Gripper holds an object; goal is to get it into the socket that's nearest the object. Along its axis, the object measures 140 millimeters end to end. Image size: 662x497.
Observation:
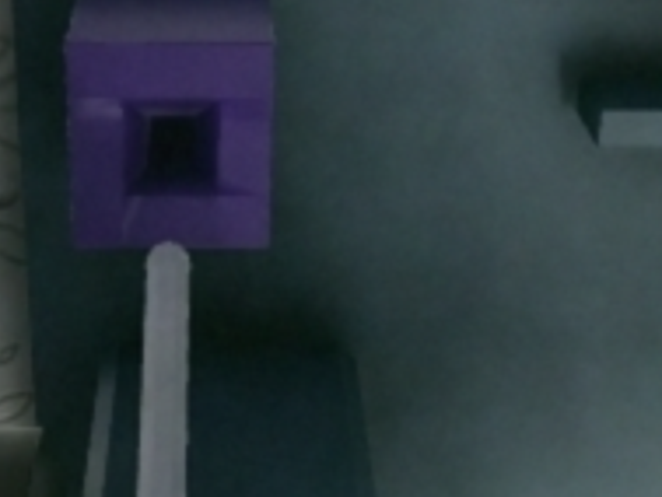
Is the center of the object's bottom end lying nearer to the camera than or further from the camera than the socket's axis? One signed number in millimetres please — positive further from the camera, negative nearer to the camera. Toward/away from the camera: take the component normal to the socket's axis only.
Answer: 8.5
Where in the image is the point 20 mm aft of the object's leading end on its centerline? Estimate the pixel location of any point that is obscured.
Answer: [165, 346]
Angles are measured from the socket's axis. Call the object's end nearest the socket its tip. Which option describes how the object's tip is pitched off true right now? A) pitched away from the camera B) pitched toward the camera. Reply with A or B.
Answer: B
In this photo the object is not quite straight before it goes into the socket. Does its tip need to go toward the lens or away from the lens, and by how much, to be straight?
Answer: Away from the lens, 12°
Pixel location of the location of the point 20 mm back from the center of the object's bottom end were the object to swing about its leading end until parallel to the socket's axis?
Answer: [164, 314]
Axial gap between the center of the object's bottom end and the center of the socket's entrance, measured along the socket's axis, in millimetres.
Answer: 14.4 mm
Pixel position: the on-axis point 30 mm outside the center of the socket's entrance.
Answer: [164, 228]
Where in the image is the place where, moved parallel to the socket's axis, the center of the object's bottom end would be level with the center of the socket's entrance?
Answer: [171, 214]
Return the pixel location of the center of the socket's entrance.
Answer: [170, 148]
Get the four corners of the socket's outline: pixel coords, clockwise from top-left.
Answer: [125, 103], [214, 103], [213, 192], [127, 192]
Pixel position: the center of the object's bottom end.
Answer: [168, 253]
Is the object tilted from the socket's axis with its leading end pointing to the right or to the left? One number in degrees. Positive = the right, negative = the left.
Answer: -1
